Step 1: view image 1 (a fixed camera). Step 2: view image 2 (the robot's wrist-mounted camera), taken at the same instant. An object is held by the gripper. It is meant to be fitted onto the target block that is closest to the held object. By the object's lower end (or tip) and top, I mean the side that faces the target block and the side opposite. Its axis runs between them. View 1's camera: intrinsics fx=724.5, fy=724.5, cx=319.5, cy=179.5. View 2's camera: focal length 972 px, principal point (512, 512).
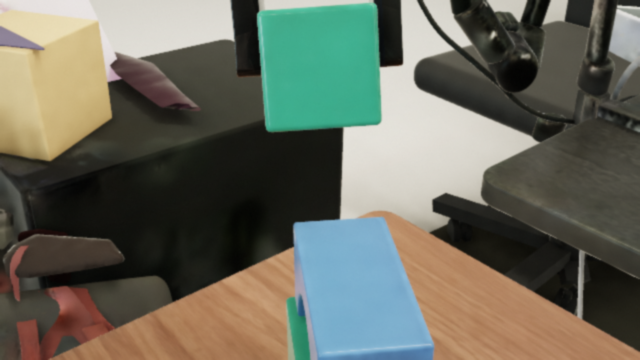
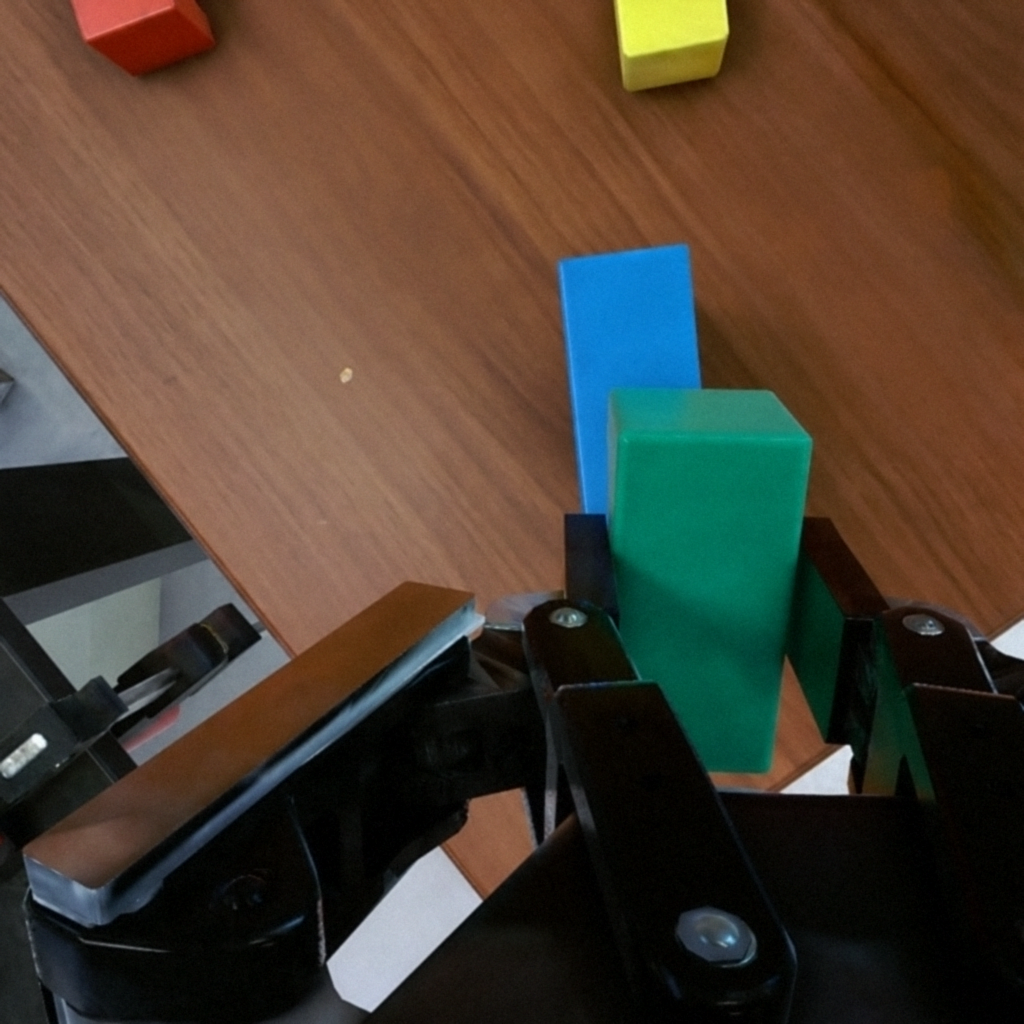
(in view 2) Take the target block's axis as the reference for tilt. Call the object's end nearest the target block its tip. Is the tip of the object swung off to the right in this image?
No.
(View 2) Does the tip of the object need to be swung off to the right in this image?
Yes.
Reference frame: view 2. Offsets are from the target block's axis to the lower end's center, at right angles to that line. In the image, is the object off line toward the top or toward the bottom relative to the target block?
Toward the bottom
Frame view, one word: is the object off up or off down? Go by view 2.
down
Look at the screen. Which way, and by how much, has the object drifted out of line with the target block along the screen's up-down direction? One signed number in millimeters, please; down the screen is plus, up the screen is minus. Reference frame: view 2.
+29.8 mm
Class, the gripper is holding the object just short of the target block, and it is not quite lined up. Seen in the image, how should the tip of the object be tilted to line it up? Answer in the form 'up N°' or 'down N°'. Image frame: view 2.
down 16°
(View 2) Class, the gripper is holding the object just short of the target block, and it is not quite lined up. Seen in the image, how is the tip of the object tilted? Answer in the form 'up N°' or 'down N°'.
up 16°
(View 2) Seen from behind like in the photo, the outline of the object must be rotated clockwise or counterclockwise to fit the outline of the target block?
counterclockwise
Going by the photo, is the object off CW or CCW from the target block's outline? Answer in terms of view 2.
It's off 8° CW.
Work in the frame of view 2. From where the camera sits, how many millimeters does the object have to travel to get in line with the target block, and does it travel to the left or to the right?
7.8 mm, to the left
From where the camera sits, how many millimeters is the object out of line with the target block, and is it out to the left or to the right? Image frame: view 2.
7.8 mm, to the right
